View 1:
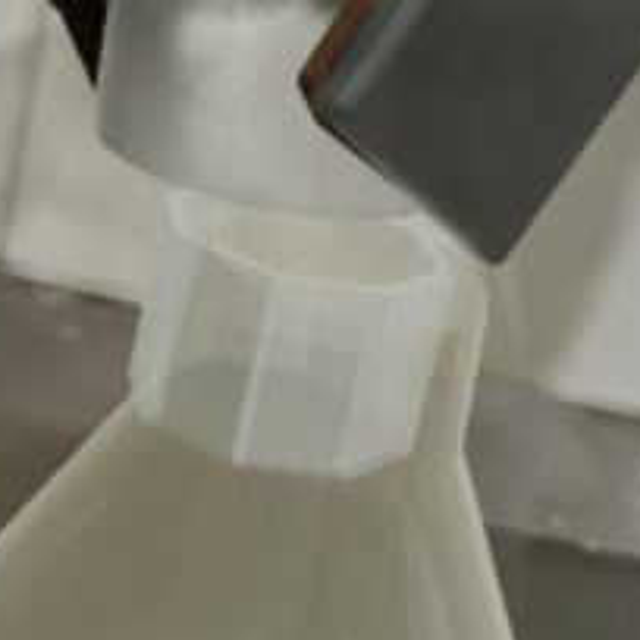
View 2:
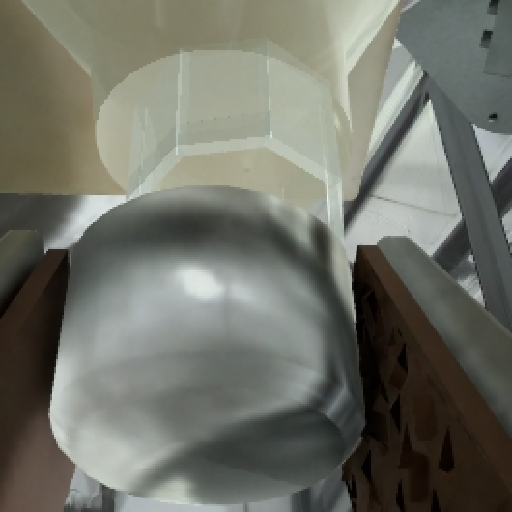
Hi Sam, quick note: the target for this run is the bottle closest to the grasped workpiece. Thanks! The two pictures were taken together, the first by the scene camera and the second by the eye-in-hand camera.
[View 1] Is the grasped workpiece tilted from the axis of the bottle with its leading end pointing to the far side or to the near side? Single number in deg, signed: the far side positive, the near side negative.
1

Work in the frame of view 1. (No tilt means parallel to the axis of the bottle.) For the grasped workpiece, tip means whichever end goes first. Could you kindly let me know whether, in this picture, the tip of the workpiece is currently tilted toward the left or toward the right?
The tip is tilted toward the right.

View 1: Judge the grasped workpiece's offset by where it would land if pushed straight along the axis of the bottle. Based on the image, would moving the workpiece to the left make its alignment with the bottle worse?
Yes

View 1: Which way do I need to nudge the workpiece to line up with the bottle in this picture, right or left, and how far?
Right, 4.1 mm
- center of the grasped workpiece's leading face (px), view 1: (276, 148)
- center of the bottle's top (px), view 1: (310, 233)
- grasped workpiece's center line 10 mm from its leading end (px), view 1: (297, 29)
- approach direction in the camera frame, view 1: [-0.24, 0.88, 0.40]
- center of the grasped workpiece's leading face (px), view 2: (210, 283)
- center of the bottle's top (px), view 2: (238, 223)
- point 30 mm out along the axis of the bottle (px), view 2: (245, 471)
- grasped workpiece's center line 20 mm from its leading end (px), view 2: (206, 454)
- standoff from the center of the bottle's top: 6.4 mm
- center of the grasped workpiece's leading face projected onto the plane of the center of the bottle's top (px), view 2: (210, 240)
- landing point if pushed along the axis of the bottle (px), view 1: (260, 222)

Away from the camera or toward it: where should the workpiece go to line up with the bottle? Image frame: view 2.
Toward it
